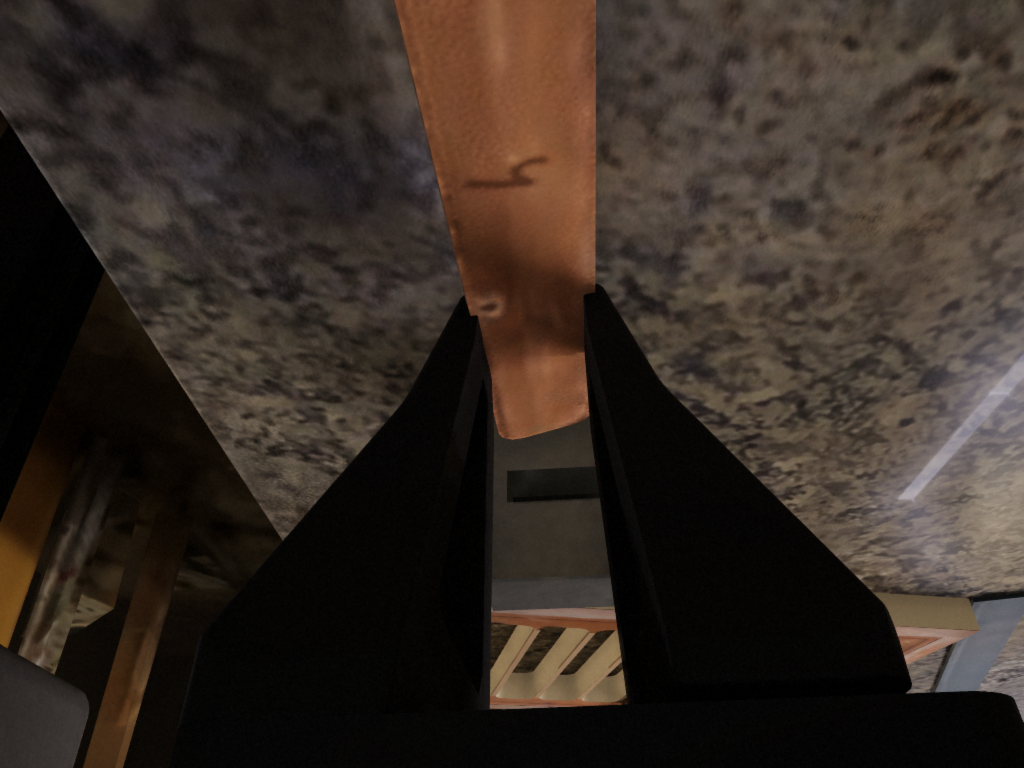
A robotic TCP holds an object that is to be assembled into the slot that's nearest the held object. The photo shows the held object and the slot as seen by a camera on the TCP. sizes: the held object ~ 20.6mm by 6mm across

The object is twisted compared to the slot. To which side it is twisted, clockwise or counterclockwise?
Counterclockwise
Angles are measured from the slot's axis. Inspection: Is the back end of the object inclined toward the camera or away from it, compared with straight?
The back end is inclined 5° toward the camera.
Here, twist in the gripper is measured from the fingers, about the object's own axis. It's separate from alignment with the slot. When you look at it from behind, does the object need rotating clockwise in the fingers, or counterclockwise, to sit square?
clockwise
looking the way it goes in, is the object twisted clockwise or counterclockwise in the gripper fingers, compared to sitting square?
counterclockwise
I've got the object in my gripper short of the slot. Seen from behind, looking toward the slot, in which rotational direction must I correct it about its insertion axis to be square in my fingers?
Clockwise
